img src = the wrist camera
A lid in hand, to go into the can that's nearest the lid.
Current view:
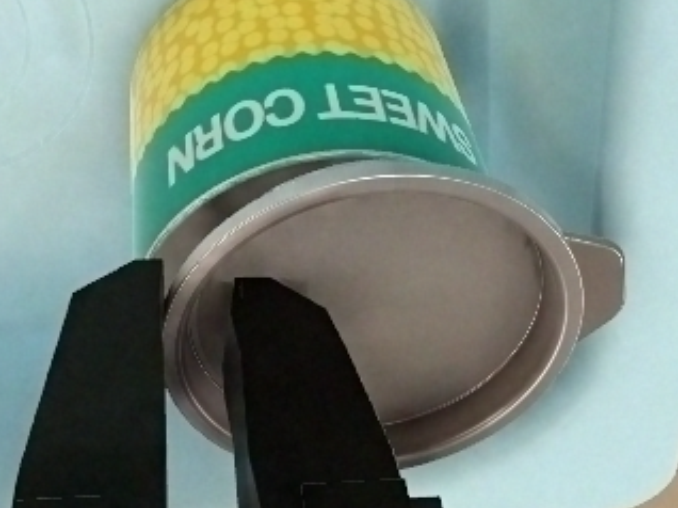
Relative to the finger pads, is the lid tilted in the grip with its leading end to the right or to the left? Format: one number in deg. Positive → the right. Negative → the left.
0
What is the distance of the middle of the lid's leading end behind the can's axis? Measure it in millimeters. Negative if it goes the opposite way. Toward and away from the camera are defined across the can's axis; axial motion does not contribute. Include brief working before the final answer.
Leading end at (366, 305), can at (328, 302)
Gap along the axis ≈ 5.0 mm
Pushed straight in, it lands at (360, 281)
Its miss has a component of 13.6 px toward the viewer
Scale that way ≈ 4.34 px/mm
Offset = 13.6 / 4.34 = 3.1 mm
So: -3.1
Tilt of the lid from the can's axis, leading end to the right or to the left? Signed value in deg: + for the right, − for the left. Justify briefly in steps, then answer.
Leading end at (366, 305)
10 mm back along its center line: (376, 353)
If it were straight, that would be at (377, 355)
The difference has a component of 0.1 px to the left
At about 6.91 px/mm, that's 0.1 / 6.91 = 0.0 mm
Its back end leans asin(0.0 / 10) = 0° that way
So: 0
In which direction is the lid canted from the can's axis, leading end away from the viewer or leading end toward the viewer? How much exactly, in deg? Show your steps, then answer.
Leading end at (366, 305)
10 mm back along its center line: (376, 353)
If it were straight, that would be at (377, 355)
The difference has a component of 2.8 px toward the viewer
At about 4.33 px/mm, that's 2.8 / 4.33 = 0.6 mm
Its back end leans asin(0.6 / 10) = 3° that way, so its leading end points away from the viewer
So: 3° away
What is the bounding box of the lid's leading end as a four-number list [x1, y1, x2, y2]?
[183, 157, 543, 421]
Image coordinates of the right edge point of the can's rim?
(509, 264)
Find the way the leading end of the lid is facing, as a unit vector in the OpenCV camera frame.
[-0.13, -0.69, 0.71]
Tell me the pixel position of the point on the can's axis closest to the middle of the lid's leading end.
(333, 326)
